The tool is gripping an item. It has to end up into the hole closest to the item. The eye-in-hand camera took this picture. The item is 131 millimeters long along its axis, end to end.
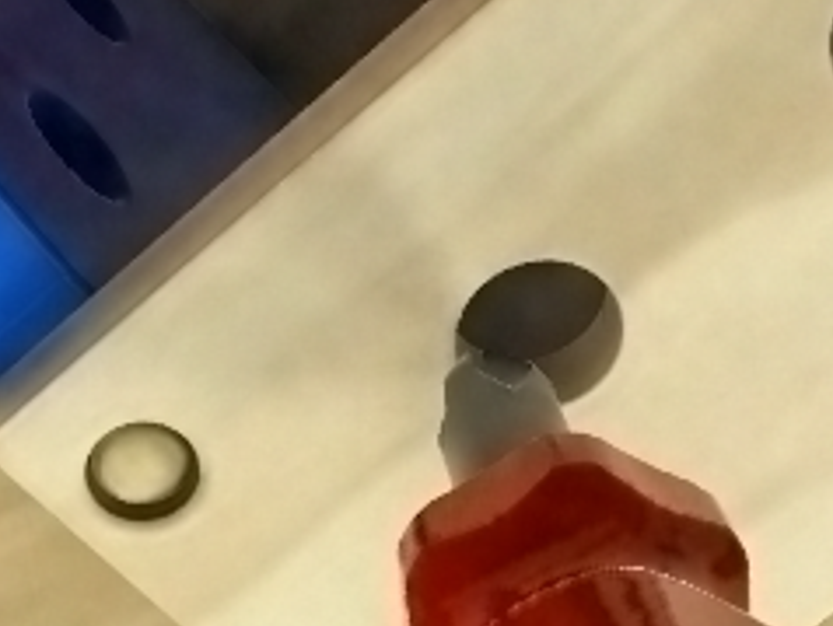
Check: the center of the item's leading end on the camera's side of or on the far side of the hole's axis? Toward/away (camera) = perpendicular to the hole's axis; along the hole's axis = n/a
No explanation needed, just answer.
camera's side
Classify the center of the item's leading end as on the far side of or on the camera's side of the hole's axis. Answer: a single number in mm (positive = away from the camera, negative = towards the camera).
-2.0
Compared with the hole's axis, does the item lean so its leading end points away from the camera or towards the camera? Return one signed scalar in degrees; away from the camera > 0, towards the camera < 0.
11
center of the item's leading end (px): (479, 370)
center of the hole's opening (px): (539, 337)
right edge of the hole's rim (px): (621, 314)
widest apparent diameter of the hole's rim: 168 px
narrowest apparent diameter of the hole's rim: 144 px
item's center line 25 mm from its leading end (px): (514, 467)
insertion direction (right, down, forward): [-0.02, -0.61, 0.80]
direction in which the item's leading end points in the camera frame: [0.00, -0.44, 0.90]
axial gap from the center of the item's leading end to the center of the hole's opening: 6.3 mm
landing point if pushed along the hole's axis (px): (471, 335)
